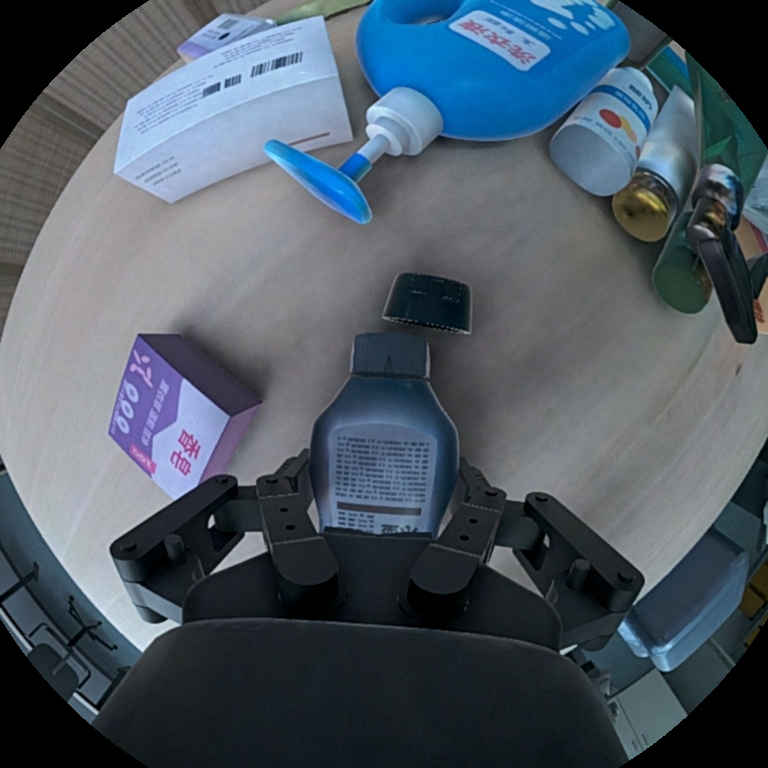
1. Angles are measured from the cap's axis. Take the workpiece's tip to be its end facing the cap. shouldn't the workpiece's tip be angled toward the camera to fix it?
yes
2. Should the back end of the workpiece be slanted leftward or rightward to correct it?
It should be slanted leftward.
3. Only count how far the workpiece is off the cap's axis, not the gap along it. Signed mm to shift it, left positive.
-14.0 mm
